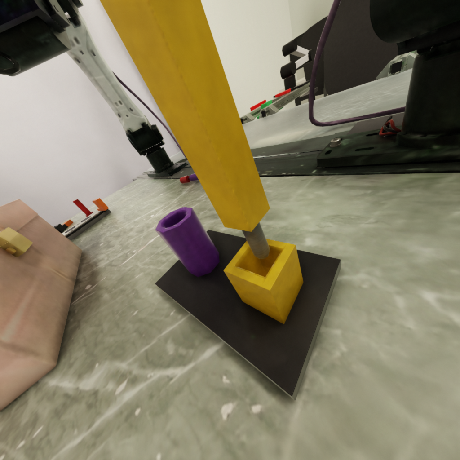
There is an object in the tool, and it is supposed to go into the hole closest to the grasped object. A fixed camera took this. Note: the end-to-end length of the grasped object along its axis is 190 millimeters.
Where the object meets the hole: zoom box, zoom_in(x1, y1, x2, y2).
zoom_in(210, 180, 330, 300)
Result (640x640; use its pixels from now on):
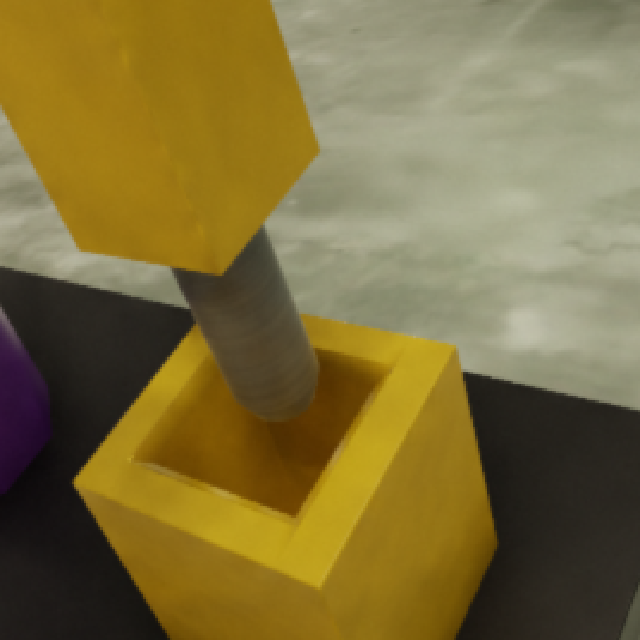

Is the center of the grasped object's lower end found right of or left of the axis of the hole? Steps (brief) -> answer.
Bottom at (283, 398), hole at (258, 414)
Gap along the axis ≈ 1.2 mm
Pushed straight in, it lands at (287, 407)
Its miss has a component of 29.0 px right
Scale that way ≈ 11.25 px/mm
Offset = 29.0 / 11.25 = 2.6 mm
Final answer: right
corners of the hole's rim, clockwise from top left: (229, 331), (386, 368), (295, 519), (134, 458)
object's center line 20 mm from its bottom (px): (207, 224)
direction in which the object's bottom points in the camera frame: [0.40, 0.74, 0.54]
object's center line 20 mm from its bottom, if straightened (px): (216, 222)
